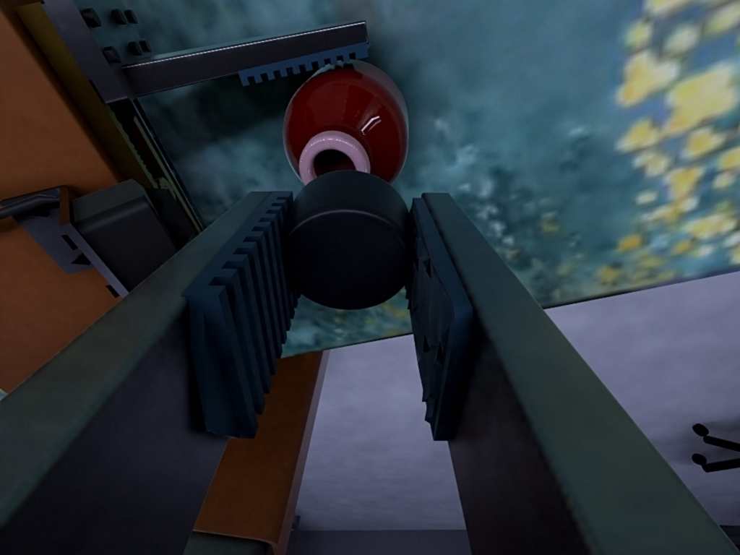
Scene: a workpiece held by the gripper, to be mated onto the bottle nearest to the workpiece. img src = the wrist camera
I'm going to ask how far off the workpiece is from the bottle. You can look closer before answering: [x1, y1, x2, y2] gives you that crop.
[250, 60, 550, 360]
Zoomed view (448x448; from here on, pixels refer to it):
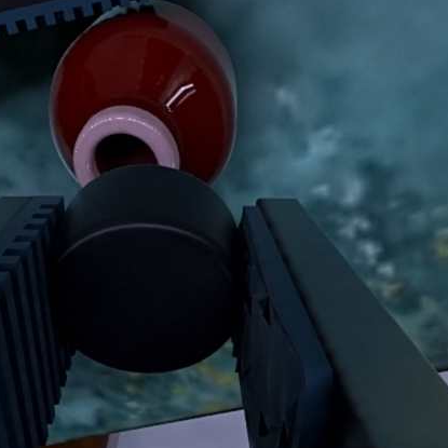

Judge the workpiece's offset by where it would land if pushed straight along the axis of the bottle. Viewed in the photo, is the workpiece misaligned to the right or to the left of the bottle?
Right

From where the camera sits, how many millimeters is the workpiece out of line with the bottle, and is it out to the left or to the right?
8.3 mm, to the right

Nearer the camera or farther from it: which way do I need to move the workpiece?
Farther from it.

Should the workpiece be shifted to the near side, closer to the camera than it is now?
No

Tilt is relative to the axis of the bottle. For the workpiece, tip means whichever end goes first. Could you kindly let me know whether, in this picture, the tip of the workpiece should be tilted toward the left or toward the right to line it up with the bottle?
The tip should be tilted toward the right.

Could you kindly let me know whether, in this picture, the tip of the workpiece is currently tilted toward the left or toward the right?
The tip is tilted toward the left.
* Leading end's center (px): [150, 248]
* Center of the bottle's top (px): [123, 170]
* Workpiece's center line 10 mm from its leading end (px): [146, 290]
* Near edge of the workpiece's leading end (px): [179, 168]
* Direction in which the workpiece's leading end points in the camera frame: [0.01, -0.67, 0.75]
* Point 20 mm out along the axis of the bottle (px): [104, 217]
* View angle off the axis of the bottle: 26°
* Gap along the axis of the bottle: 35.7 mm
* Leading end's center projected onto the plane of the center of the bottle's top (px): [173, 151]
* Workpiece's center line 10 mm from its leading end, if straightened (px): [139, 288]
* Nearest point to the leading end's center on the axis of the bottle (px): [83, 268]
